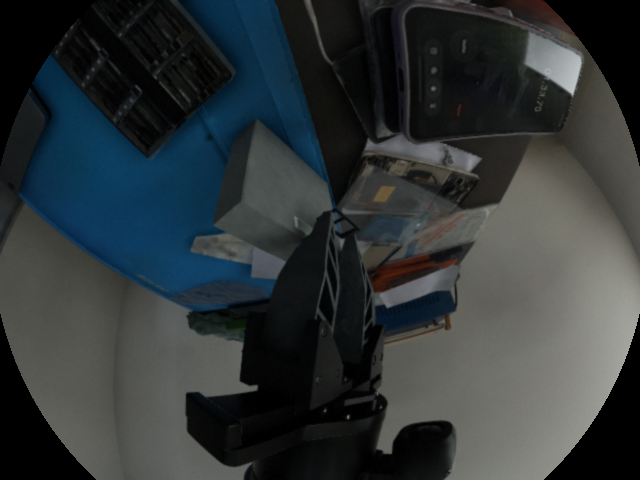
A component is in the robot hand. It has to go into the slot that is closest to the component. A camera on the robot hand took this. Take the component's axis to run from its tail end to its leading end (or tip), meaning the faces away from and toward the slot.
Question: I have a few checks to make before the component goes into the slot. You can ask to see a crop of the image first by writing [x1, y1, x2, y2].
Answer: [280, 180, 380, 280]
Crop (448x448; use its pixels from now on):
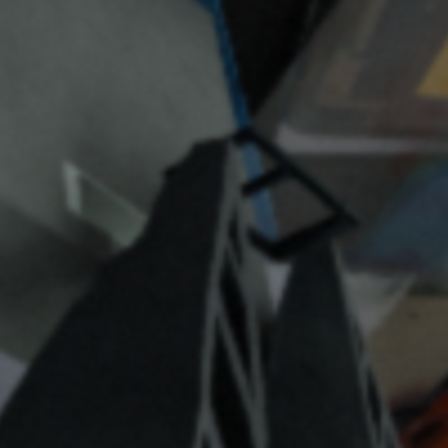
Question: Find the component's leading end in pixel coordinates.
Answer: [221, 222]
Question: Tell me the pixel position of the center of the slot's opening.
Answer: [167, 251]
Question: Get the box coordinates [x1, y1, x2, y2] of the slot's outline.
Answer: [77, 171, 244, 319]
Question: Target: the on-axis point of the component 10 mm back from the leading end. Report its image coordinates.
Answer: [284, 192]
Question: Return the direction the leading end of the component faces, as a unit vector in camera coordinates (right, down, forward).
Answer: [-0.81, 0.38, 0.44]
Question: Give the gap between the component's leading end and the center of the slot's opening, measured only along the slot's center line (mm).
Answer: 5.6 mm
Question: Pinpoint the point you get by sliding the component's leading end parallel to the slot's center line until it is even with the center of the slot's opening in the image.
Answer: [188, 239]
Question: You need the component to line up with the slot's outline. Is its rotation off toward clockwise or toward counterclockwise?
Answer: It's off toward counterclockwise.
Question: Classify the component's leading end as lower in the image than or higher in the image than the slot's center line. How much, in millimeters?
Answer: Higher, 0.2 mm
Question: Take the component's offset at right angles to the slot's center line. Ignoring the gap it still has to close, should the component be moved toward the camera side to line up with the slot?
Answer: Yes
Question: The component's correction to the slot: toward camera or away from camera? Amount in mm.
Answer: Toward camera, 7.5 mm.
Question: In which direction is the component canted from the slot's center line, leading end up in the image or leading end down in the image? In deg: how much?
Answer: Up, 2°
